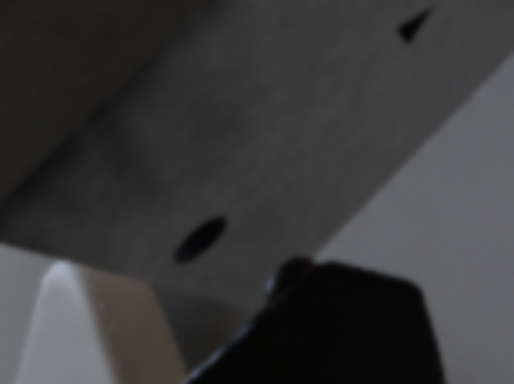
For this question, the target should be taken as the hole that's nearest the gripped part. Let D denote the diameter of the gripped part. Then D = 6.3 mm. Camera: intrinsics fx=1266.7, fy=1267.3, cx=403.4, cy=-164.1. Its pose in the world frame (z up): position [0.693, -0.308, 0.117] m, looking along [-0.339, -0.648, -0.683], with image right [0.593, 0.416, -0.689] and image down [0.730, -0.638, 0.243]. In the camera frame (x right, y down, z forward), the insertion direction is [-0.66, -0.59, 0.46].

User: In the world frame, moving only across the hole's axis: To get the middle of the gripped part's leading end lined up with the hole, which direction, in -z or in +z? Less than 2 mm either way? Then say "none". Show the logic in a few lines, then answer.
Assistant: Move right ≈ -4.5 mm, along [-0.10, 0.50, -0.86]
Move away from the camera ≈ 2.4 mm, along [0.17, -0.84, -0.51]
z: -4.5 × -0.86 + 2.4 × -0.51 = 2.6 mm
Final answer: +z
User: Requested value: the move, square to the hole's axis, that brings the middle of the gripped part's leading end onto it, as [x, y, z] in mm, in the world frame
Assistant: [0.9, -4.3, 2.6]
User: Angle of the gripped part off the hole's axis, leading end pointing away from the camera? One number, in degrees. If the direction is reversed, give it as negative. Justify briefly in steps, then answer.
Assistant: If it were straight, the gripped part would be seen about 72° from end-on
It's seen about 80° from end-on
Its rear end leans 80 - 72 = 8° away from the camera, so its leading end points toward the camera
Final answer: -8
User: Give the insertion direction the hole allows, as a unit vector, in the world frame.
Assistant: [-0.98, -0.20, 0.00]
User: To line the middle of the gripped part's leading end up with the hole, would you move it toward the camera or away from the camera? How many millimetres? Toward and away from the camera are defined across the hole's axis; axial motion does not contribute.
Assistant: 2.4 mm away
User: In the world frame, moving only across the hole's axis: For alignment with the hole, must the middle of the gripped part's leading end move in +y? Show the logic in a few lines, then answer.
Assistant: Move right ≈ -4.5 mm, along [-0.10, 0.50, -0.86]
Move away from the camera ≈ 2.4 mm, along [0.17, -0.84, -0.51]
y: -4.5 × 0.5 + 2.4 × -0.84 = -4.3 mm
Final answer: No
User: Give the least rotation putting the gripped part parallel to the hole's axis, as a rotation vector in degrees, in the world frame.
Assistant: [1, -5, 6]
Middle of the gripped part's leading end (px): x=280, y=270
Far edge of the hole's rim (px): x=207, y=248
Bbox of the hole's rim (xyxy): [174, 217, 225, 264]
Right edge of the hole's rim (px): x=225, y=218
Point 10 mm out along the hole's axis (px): x=255, y=309
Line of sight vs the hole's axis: 69°
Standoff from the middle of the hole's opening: 9.5 mm
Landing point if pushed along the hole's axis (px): x=227, y=206
